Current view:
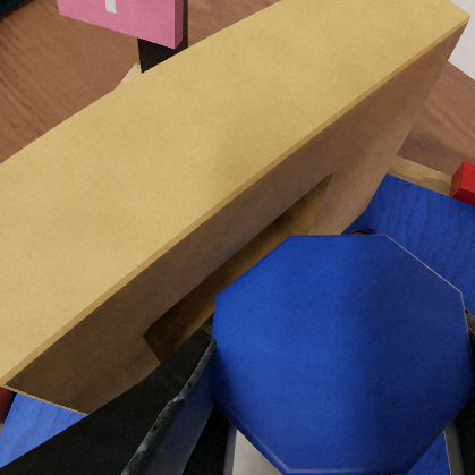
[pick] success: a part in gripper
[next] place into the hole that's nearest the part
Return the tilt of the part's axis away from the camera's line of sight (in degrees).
68°

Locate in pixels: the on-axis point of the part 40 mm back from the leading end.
(411, 427)

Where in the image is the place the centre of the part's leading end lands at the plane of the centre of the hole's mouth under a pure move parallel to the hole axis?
(242, 275)

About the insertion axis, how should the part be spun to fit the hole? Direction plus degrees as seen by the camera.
CW 3°

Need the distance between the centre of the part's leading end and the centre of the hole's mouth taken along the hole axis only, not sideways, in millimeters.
5.1 mm

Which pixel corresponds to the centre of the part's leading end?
(259, 292)

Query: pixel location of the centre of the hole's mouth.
(242, 274)

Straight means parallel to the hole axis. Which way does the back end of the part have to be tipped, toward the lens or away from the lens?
Away from the lens

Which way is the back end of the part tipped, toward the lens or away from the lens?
Toward the lens

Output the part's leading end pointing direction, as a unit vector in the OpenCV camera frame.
[-0.72, -0.55, 0.43]
